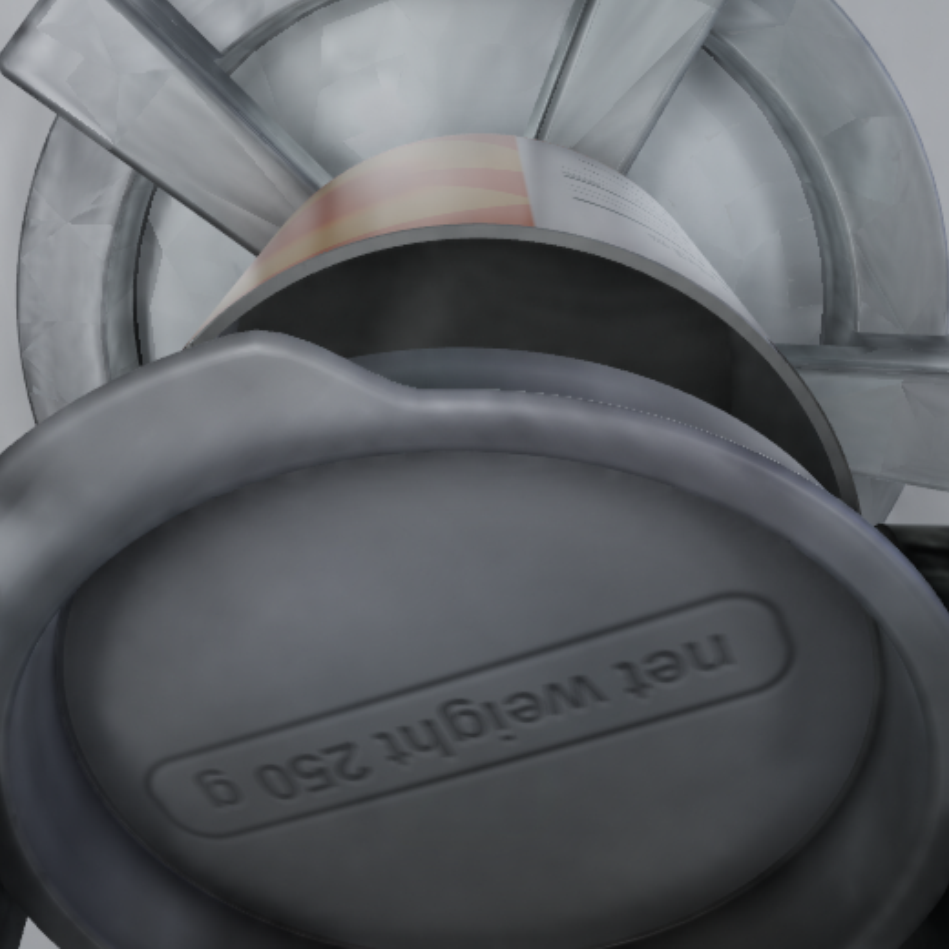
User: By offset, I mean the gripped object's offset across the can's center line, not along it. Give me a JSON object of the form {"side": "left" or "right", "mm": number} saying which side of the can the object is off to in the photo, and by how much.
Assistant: {"side": "left", "mm": 1.0}
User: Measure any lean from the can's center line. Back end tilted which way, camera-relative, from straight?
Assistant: Away from the camera.
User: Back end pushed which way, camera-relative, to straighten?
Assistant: Toward the camera.
